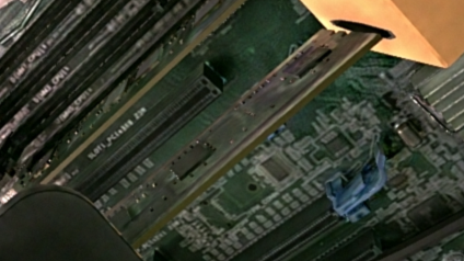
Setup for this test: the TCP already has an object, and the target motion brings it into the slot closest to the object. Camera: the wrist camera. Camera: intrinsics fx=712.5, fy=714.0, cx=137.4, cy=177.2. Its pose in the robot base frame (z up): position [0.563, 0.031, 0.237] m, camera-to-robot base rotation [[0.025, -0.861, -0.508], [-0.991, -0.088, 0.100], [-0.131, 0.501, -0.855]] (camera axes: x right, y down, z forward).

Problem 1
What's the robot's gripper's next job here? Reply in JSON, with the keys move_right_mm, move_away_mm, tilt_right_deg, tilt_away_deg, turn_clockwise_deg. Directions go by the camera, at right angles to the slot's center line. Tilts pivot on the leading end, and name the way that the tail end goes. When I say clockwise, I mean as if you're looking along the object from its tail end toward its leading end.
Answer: {"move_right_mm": 0.8, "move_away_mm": -0.7, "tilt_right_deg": 5, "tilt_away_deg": 6, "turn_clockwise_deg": 0}
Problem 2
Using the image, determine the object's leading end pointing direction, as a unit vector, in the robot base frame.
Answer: [0.60, -0.70, -0.39]
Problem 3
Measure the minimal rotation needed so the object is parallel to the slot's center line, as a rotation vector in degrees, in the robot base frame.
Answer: [-1, -4, 6]
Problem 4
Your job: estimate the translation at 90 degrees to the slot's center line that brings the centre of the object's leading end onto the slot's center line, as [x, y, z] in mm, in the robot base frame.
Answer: [-0.1, -0.6, 0.9]
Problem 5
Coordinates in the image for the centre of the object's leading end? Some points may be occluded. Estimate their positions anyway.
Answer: (349, 33)
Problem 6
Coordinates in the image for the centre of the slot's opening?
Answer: (359, 28)
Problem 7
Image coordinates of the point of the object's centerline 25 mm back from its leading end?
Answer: (267, 103)
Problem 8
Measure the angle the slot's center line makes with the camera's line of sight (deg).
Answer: 77.2
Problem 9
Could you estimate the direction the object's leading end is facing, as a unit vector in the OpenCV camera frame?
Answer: [0.76, -0.65, -0.04]
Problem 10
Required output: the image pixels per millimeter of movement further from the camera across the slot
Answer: 1.0
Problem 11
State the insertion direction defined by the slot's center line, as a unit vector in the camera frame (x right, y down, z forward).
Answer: [0.69, -0.72, -0.13]
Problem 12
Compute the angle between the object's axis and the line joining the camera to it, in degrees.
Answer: 72.5
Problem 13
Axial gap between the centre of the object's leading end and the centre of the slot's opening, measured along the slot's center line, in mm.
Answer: 2.1 mm
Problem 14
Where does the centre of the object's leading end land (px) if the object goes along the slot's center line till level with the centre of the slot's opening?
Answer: (356, 26)
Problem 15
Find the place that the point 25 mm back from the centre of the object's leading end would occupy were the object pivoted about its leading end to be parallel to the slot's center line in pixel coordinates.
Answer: (273, 111)
